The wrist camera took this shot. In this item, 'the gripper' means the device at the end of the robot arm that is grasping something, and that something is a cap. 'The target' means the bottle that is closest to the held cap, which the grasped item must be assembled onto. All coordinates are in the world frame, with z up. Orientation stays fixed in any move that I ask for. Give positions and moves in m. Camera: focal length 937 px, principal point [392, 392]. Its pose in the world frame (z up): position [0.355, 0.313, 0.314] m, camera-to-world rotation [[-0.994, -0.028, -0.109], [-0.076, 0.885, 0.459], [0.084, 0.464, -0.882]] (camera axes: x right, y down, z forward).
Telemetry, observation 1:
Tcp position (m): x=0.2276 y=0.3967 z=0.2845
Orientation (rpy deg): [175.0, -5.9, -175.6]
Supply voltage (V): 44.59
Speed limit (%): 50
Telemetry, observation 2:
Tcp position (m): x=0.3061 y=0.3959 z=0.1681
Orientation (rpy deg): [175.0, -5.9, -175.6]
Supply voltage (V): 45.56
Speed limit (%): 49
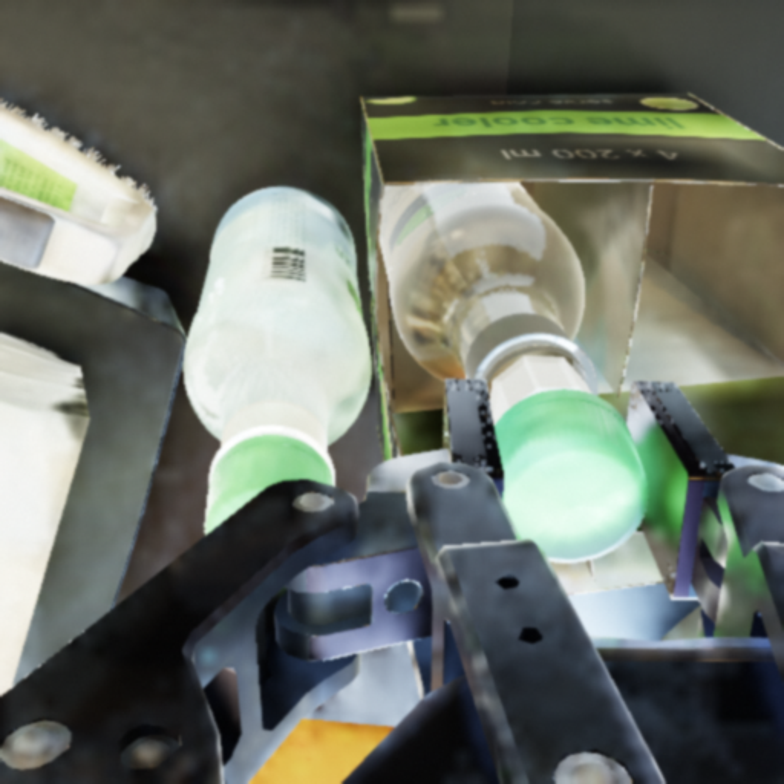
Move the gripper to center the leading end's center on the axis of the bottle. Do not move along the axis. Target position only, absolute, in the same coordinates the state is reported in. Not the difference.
x=0.3046 y=0.3979 z=0.1681

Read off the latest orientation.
[175.0, -5.9, -175.6]

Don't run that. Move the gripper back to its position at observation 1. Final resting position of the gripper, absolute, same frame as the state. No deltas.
x=0.2276 y=0.3967 z=0.2845
